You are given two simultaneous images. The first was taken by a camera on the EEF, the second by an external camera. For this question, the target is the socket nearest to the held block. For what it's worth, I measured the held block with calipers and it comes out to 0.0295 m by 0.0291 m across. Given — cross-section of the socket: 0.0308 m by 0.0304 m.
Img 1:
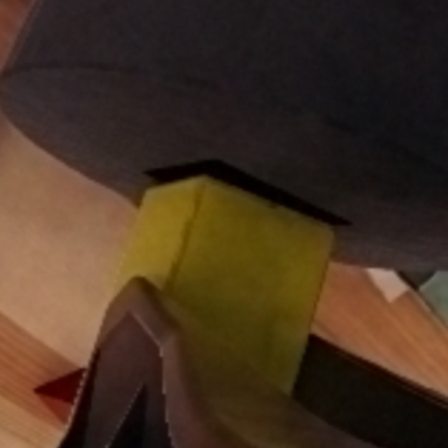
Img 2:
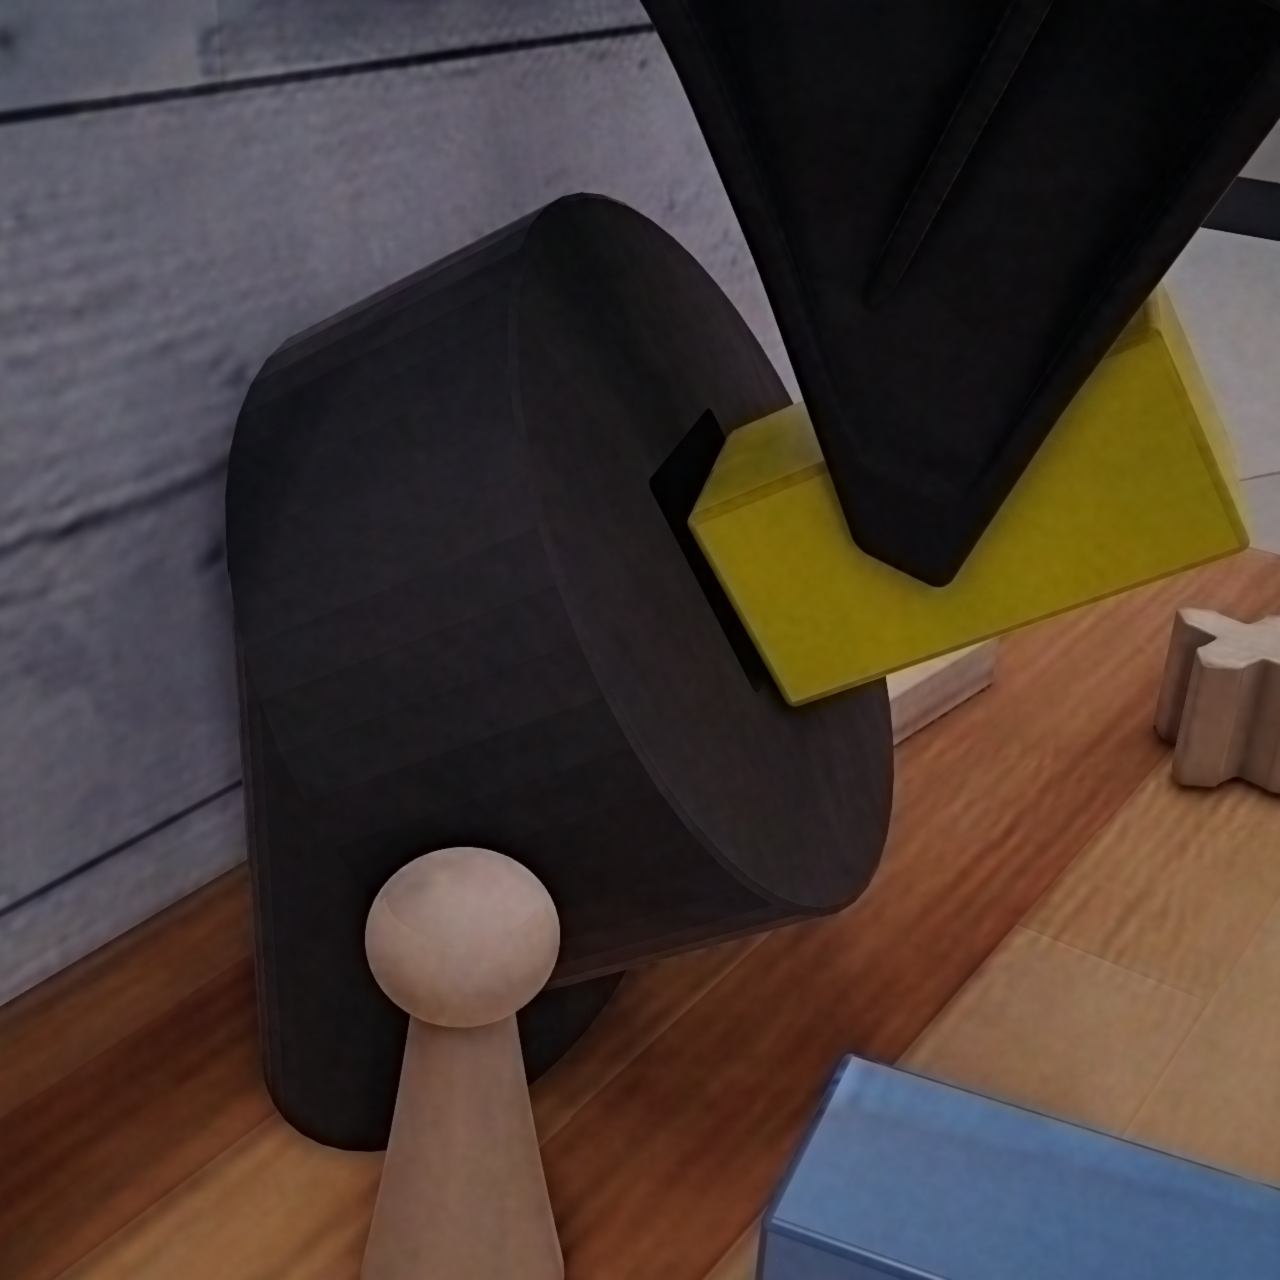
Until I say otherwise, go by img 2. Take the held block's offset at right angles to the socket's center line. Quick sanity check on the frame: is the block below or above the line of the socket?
Below

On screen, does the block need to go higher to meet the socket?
Yes

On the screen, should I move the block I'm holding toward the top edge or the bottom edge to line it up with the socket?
top

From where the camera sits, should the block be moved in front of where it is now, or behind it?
in front

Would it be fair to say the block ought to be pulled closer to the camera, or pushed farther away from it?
pulled

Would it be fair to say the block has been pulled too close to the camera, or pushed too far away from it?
pushed

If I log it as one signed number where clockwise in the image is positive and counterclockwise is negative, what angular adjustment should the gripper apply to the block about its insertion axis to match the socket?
5°

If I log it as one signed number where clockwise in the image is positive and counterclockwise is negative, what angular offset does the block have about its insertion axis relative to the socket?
-5°
